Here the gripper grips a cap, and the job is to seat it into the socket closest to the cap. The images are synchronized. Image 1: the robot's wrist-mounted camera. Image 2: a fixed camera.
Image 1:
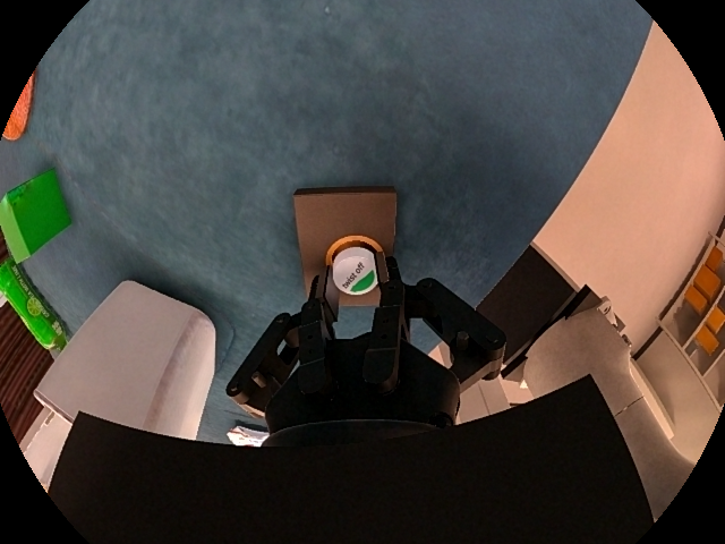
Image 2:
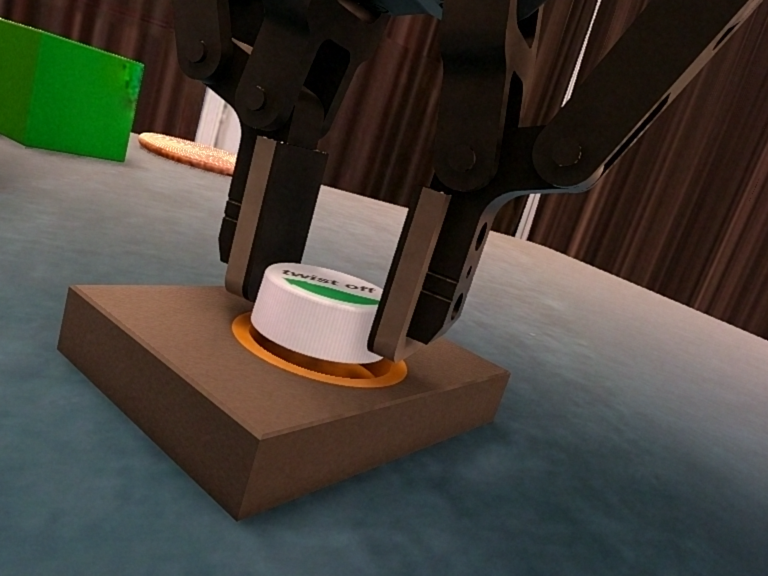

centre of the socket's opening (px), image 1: (355, 262)
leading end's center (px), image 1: (355, 267)
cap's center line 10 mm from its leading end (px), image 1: (356, 275)
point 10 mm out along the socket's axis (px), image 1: (355, 269)
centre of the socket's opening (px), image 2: (321, 344)
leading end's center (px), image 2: (319, 333)
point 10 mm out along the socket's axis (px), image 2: (333, 306)
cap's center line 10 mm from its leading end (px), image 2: (330, 294)
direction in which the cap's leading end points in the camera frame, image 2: [-0.28, 0.93, 0.22]
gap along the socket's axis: 3 mm
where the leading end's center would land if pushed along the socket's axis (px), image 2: (316, 345)
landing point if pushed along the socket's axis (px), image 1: (355, 264)
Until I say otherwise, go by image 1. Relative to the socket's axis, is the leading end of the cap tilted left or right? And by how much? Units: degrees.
right, 1°
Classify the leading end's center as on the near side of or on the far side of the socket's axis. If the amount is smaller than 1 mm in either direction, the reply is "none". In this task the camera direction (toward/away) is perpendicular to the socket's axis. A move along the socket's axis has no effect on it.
far side
